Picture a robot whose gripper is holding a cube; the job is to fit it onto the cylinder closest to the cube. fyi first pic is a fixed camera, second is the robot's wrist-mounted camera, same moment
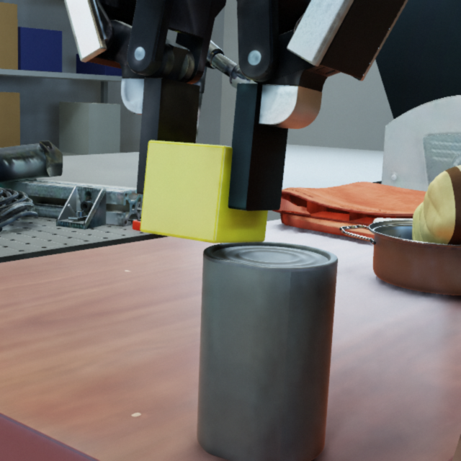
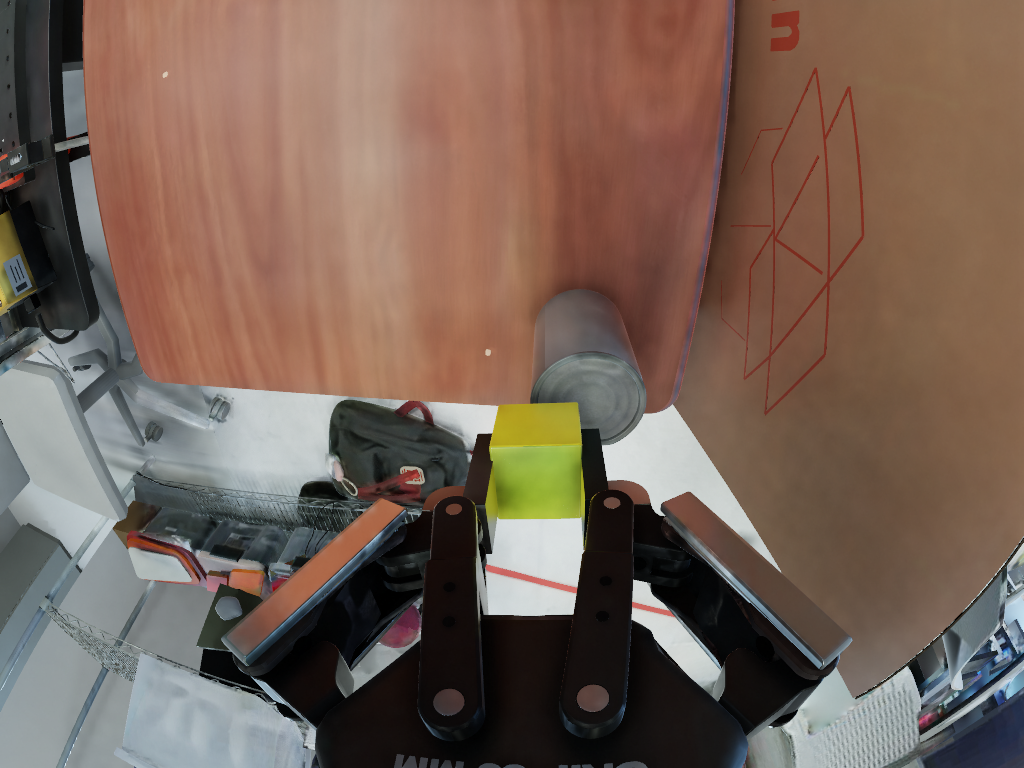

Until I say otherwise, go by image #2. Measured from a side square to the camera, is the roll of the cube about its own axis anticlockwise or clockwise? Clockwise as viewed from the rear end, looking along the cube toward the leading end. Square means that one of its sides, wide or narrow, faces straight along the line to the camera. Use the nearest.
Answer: Anticlockwise

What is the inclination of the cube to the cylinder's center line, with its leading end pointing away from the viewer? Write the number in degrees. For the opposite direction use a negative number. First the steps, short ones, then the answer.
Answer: If it were straight, the cube would be seen about 38° from end-on
It's seen about 32° from end-on
Its rear end leans 38 - 32 = 6° toward the viewer, so its leading end points away from the viewer
Answer: 6

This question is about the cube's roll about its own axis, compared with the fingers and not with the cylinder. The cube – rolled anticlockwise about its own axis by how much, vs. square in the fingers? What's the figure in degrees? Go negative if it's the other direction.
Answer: 0

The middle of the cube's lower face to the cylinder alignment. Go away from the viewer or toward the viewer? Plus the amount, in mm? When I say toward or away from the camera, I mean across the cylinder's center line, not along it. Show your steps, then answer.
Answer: Image #2: leading end at (540, 438), cylinder at (588, 403)
Image #1: leading end at (203, 237), cylinder at (270, 256)
Let g be the gap along the axis, d the offset away from image #2's camera, and s the offset to the right in image #2
s ≈ -18.5 mm
In image #2 it looks 10.7 mm out along the axis: 0.56 g + 0.82 d + 0.08 s = 10.7
In image #1 it looks 4.9 mm out along the axis: 0.98 g - 0.17 d - 0.09 s = 4.9
Solving: g = 5.3 mm, d = 11.3 mm
Answer: 11.3 mm toward
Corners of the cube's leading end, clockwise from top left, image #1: (138, 231), (193, 231), (265, 242), (214, 243)
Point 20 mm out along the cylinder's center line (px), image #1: (273, 194)
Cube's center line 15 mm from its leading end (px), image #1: (208, 190)
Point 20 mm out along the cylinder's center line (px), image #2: (592, 437)
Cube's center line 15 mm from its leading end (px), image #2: (538, 461)
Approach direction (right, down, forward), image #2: [0.07, -0.53, 0.85]
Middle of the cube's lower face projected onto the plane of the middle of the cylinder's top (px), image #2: (540, 430)
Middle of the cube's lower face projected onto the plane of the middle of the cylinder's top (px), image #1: (202, 252)
